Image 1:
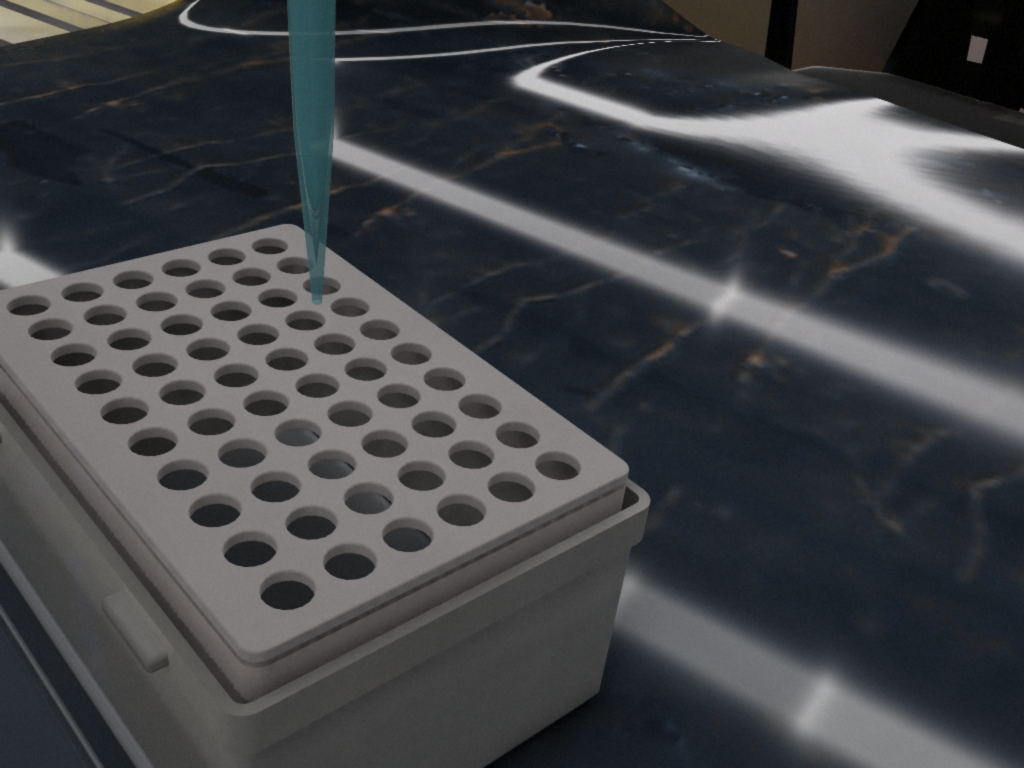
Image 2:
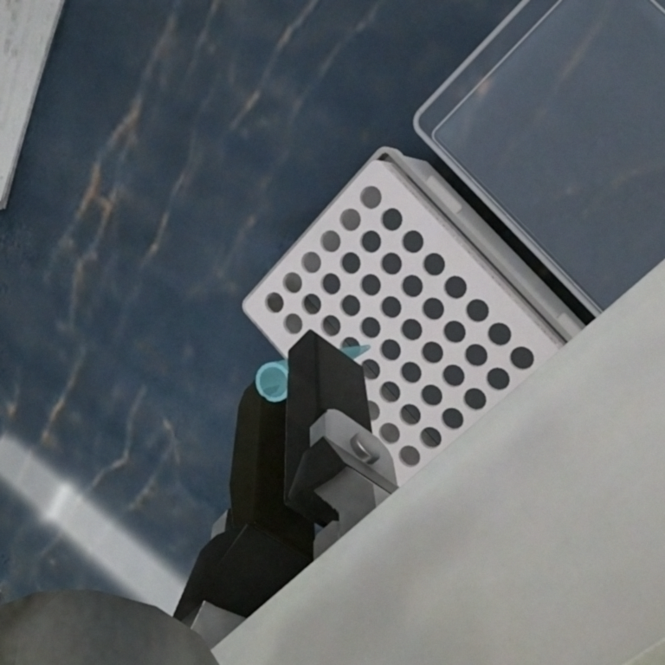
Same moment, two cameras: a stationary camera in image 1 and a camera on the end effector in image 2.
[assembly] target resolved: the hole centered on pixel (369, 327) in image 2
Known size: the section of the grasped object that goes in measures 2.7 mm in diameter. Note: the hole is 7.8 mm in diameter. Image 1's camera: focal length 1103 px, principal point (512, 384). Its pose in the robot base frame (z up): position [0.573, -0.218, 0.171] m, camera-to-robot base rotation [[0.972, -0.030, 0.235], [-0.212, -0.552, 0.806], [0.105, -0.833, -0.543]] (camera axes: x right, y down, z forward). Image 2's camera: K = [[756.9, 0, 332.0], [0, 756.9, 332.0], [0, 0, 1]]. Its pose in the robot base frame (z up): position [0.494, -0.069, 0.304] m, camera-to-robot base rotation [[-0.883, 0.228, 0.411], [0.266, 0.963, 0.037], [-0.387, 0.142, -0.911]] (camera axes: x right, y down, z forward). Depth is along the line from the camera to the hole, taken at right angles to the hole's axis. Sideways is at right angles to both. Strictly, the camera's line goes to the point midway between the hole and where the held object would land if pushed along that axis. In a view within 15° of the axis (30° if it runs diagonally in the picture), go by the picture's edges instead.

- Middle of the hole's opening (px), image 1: (349, 413)
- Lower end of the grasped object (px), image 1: (317, 302)
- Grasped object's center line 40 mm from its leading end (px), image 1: (313, 71)
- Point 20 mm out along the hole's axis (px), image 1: (352, 314)
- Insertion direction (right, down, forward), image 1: [-0.11, 0.83, 0.54]
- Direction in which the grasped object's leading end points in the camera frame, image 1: [-0.09, 0.81, 0.58]
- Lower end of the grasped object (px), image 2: (368, 347)
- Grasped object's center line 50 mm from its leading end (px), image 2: (305, 369)
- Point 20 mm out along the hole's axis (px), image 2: (348, 336)
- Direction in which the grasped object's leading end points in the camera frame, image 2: [0.37, -0.10, 0.92]
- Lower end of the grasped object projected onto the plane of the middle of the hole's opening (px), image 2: (388, 338)
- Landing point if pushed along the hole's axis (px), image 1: (316, 398)

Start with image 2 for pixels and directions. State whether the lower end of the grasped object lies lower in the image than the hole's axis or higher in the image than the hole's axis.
Lower

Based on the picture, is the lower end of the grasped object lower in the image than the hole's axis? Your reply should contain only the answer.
Yes

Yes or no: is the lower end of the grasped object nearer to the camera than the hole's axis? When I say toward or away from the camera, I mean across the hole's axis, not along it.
Yes

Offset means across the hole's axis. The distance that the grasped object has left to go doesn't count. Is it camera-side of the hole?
Yes.

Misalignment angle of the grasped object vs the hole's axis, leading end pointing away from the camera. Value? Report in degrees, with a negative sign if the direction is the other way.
2

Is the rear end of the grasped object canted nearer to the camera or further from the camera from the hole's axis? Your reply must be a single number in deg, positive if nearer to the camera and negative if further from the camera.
2

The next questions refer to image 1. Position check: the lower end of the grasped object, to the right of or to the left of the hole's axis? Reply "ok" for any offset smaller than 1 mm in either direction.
Left

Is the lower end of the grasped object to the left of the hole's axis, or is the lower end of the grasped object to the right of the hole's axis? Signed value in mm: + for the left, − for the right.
6

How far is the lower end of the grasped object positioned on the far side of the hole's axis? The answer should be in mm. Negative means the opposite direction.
4
